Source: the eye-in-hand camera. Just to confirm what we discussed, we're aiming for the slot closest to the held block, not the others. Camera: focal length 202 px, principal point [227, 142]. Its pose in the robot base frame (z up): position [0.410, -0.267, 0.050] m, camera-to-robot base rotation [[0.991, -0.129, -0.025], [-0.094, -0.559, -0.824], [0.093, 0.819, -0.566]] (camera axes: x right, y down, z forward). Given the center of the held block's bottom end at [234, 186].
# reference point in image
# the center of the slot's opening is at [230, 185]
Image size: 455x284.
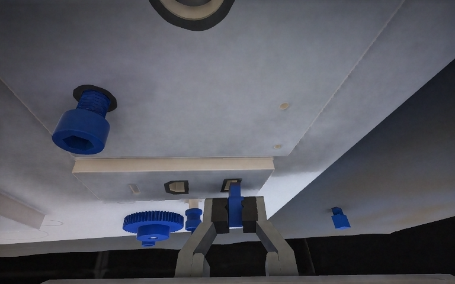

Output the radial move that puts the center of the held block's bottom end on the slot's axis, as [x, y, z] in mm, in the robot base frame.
[-2.4, -2.1, 0.0]
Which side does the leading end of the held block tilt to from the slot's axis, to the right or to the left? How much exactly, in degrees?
4° right
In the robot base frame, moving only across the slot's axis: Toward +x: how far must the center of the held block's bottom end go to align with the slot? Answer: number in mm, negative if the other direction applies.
-2
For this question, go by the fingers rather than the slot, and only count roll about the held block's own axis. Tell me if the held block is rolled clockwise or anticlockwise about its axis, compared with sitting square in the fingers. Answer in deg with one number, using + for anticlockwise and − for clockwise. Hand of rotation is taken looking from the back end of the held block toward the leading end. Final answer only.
-9
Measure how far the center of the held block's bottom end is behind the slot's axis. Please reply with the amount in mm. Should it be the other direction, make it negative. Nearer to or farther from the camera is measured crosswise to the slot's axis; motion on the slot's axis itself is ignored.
-2
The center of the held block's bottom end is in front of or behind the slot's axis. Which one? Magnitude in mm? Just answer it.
2 mm in front
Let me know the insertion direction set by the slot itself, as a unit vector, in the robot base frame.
[0.00, 0.00, -1.00]
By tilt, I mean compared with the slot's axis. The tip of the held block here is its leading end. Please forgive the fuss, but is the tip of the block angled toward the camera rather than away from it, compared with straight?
Yes
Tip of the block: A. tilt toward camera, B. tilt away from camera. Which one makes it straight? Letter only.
B
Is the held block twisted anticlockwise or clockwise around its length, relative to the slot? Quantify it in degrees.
5° anticlockwise
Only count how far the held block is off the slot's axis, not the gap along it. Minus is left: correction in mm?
-2 mm
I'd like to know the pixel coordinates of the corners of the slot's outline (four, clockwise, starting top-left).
[227, 180], [238, 180], [233, 190], [223, 191]
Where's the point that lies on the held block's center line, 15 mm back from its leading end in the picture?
[234, 208]
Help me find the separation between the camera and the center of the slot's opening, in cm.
14.7 cm
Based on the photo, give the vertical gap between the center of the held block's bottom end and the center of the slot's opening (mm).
2
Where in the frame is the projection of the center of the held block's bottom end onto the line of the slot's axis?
[230, 188]
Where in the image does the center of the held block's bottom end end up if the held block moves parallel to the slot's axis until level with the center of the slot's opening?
[233, 184]
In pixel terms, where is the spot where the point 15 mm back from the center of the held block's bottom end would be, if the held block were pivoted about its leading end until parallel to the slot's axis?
[236, 208]
